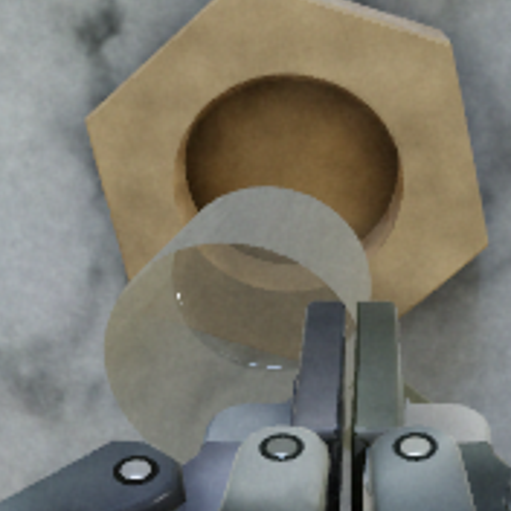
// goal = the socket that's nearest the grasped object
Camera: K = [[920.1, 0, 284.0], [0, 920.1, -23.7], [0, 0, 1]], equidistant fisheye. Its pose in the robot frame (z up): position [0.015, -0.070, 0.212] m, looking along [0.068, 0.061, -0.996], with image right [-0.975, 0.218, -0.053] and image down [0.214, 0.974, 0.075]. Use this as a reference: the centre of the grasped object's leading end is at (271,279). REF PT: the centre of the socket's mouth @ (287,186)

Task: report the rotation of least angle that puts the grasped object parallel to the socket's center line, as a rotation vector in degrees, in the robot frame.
[-5, -3, 0]

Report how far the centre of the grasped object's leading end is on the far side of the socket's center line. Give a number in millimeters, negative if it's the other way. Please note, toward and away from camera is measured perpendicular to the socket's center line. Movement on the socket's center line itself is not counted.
21

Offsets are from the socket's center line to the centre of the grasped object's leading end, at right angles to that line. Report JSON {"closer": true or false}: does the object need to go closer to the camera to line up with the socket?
{"closer": true}

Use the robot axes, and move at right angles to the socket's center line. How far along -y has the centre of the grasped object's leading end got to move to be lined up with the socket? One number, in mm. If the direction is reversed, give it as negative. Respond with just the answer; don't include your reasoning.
20

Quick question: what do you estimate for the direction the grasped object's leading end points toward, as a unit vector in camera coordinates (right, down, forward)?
[0.13, 0.00, 0.99]

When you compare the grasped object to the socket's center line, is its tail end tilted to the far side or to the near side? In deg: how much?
Near side, 3°

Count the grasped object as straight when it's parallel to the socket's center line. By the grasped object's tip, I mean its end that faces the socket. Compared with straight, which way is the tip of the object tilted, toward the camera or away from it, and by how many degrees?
Away from the camera, 3°

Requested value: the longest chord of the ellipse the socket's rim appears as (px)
230 px

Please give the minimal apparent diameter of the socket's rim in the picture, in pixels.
216 px

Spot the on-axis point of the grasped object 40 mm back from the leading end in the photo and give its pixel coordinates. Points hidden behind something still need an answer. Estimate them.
(239,350)

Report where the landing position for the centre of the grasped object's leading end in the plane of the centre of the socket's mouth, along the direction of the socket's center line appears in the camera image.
(271,274)

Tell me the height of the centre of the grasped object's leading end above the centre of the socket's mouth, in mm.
3 mm

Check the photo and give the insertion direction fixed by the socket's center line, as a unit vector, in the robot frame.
[0.00, 0.00, -1.00]

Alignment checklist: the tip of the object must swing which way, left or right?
left

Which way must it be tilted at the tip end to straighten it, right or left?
left
